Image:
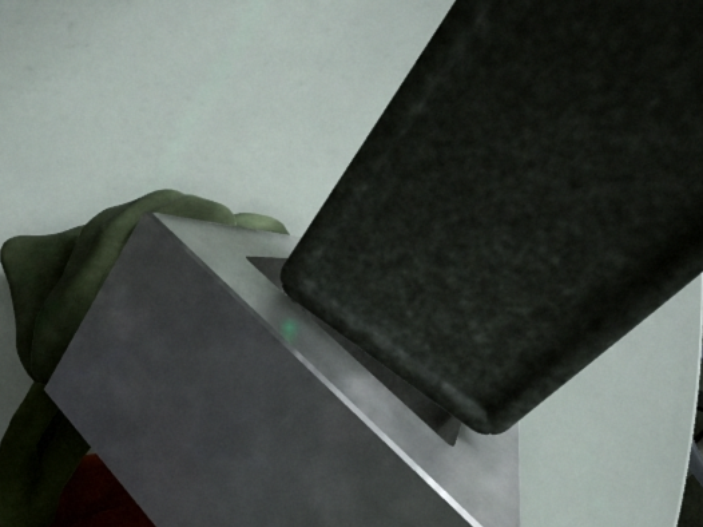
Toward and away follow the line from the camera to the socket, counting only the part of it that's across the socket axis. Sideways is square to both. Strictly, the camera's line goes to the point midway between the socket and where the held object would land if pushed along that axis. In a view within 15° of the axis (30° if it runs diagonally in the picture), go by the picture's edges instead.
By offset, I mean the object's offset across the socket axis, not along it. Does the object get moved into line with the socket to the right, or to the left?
left
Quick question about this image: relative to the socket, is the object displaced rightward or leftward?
It's displaced rightward.
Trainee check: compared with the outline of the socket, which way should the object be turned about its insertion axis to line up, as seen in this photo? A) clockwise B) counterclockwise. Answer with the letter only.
A
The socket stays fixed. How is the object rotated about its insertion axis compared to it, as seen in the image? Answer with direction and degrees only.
counterclockwise 15 degrees
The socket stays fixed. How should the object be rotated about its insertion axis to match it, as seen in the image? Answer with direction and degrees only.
clockwise 15 degrees
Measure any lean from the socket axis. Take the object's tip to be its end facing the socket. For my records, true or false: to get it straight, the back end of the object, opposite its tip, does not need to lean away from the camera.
False
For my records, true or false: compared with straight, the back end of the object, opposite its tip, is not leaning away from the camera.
True
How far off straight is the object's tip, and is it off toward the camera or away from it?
10°, away from the camera
